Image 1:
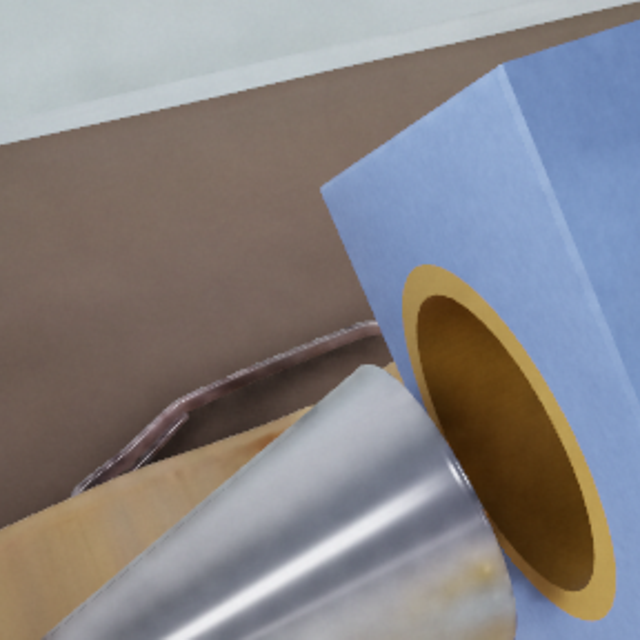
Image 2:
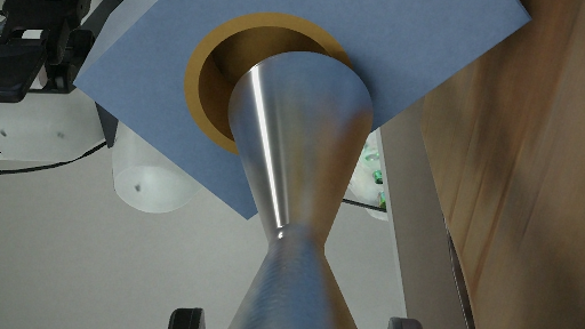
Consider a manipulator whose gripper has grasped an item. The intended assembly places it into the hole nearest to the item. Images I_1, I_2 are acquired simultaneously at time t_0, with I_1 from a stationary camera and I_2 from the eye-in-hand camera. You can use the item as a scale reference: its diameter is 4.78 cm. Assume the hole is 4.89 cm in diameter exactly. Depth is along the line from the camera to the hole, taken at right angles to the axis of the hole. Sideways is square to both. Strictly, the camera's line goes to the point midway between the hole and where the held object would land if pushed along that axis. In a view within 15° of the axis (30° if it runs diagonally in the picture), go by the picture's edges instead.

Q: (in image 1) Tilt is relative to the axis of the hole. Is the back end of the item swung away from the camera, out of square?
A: No

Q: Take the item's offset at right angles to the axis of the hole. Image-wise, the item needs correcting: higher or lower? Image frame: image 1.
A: Higher

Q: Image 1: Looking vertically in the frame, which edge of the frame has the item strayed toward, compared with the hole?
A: The bottom edge

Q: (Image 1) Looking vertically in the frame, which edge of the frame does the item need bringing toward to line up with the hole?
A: The top edge

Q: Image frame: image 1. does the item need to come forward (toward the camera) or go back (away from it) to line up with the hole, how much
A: forward, 10.2 mm

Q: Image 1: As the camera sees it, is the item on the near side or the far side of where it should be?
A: the far side
